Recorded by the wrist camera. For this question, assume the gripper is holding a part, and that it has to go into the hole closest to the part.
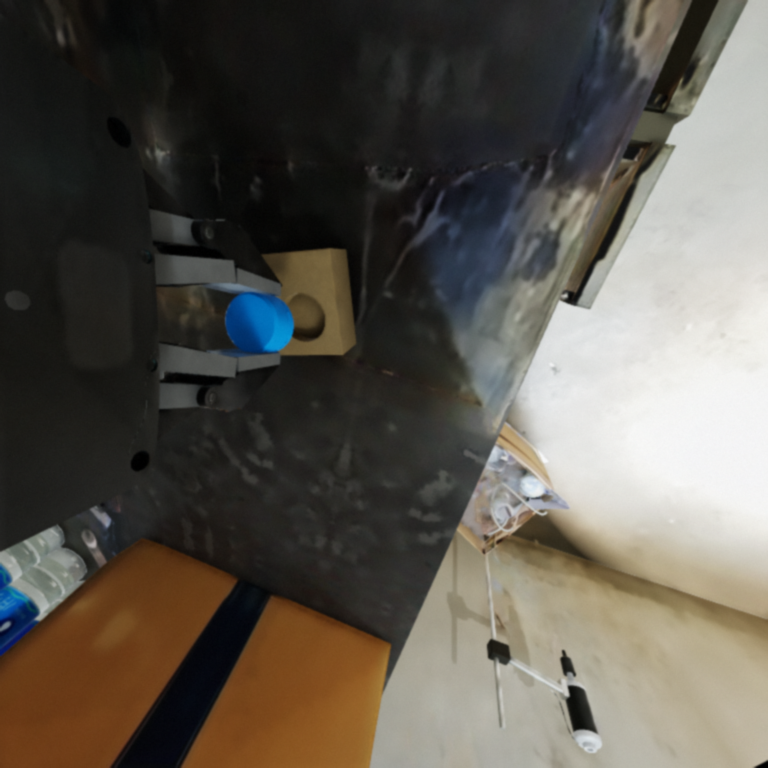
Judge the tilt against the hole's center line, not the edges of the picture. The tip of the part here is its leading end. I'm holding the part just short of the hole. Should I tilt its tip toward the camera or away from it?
Toward the camera.
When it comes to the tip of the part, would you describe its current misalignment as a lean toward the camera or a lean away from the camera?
Away
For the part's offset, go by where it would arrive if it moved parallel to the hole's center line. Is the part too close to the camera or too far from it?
Too close
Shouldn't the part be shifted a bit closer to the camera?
No
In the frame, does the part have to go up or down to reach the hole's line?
It has to go down in the frame.
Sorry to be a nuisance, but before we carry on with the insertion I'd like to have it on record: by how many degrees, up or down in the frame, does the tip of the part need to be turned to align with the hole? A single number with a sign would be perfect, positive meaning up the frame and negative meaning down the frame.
+12°
